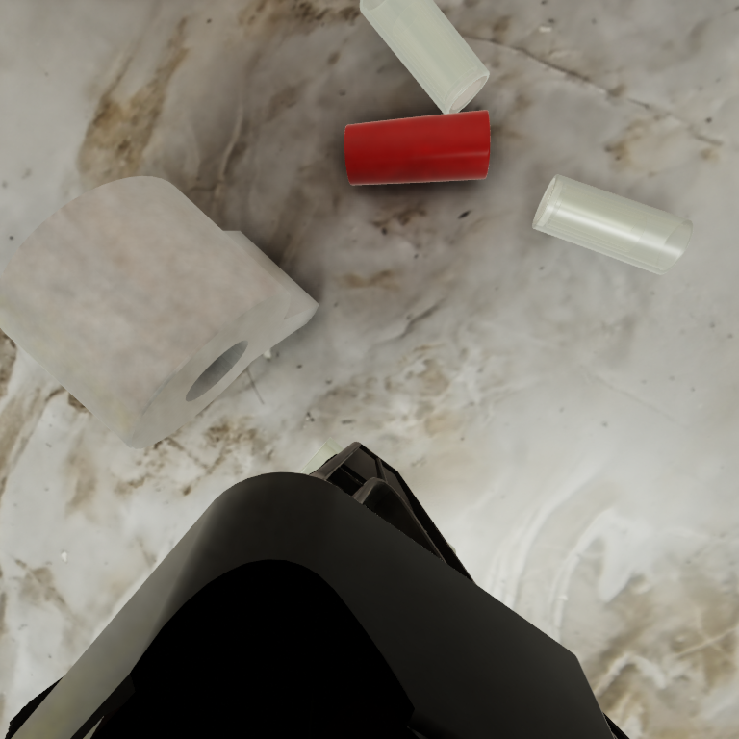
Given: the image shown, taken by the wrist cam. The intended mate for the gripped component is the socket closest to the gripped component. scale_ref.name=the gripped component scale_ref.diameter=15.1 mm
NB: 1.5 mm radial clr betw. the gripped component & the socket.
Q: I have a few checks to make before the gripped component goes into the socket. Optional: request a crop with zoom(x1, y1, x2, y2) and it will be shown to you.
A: zoom(100, 270, 360, 530)
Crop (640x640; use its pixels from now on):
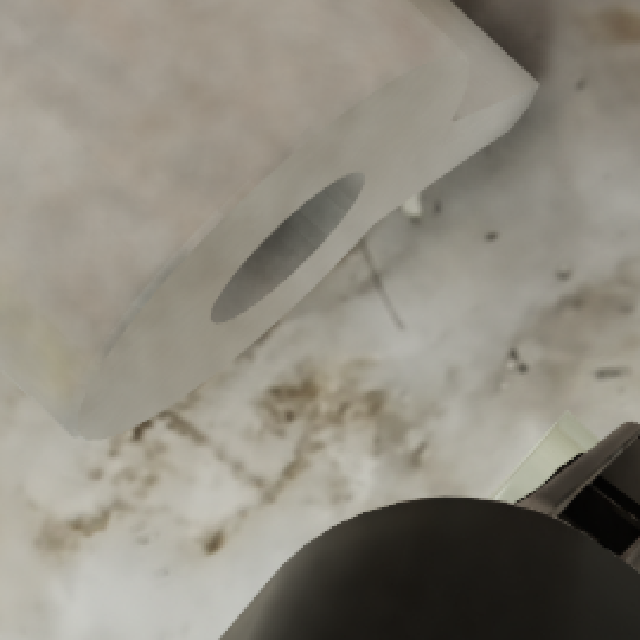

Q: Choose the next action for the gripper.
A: Move the gripped component 1.5 mm up in the image. Then guide it straight in.
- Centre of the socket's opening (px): [290, 247]
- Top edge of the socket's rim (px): [364, 174]
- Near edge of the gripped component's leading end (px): [511, 477]
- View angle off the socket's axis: 78.1°
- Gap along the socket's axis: 27.6 mm
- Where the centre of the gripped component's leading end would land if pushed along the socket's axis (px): [277, 260]
